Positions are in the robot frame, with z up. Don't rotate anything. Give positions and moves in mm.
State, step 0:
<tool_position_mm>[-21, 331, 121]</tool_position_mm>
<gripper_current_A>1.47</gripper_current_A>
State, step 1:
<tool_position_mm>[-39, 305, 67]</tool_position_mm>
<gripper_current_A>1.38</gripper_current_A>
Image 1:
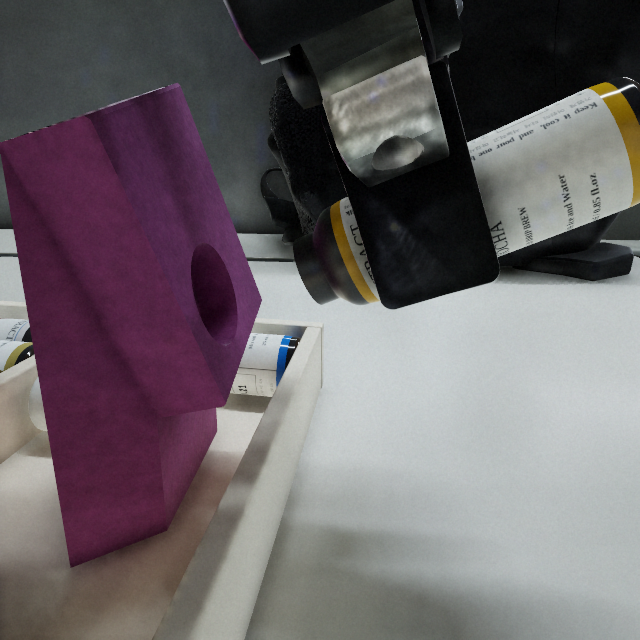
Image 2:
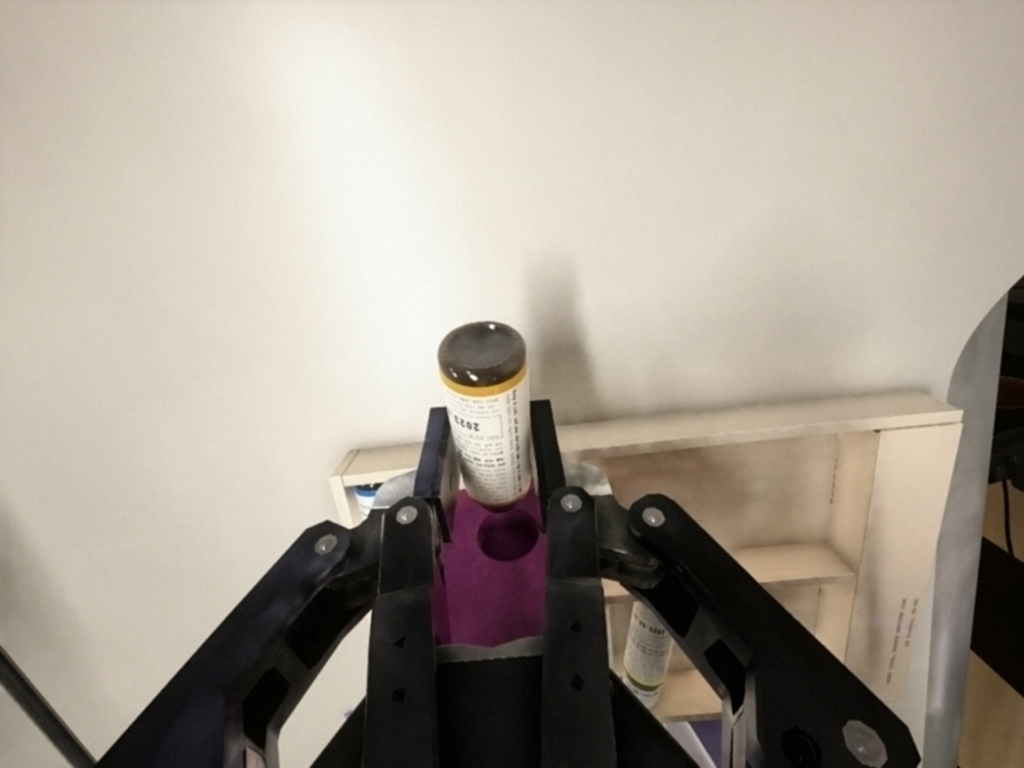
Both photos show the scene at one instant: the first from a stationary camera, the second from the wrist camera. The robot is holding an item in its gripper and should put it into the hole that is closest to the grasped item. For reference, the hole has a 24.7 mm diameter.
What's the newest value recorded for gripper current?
1.38 A
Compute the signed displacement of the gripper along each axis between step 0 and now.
[-18, -26, -54]
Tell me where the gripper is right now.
[-39, 305, 67]
